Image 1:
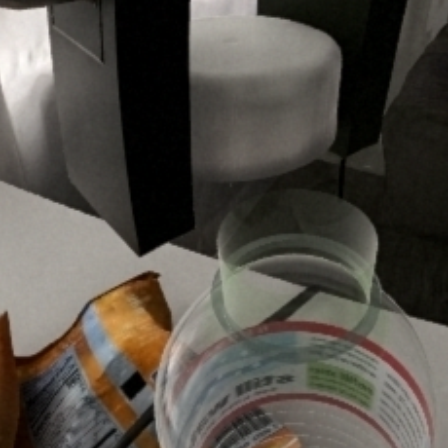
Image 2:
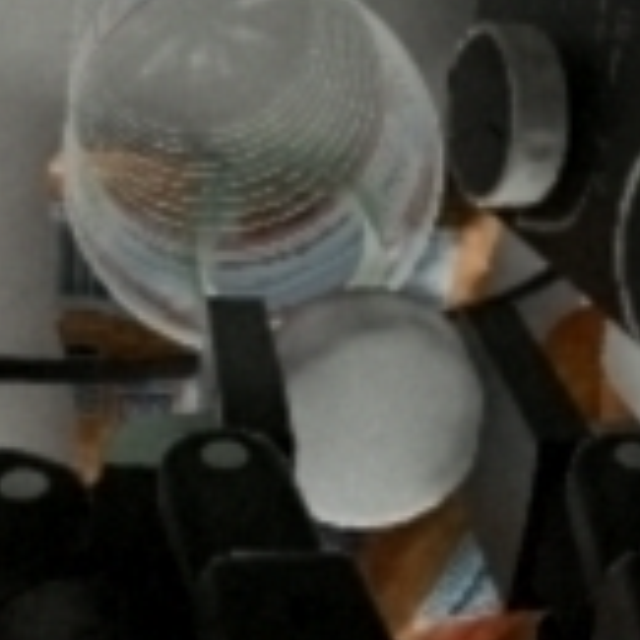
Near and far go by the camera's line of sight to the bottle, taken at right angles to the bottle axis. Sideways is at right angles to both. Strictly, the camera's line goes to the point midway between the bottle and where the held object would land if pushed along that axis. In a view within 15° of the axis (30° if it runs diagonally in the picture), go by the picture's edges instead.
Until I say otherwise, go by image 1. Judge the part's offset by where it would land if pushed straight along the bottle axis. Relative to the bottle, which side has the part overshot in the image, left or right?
Left
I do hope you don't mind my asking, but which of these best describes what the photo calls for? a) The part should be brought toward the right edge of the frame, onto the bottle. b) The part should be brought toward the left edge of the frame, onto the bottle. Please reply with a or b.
a
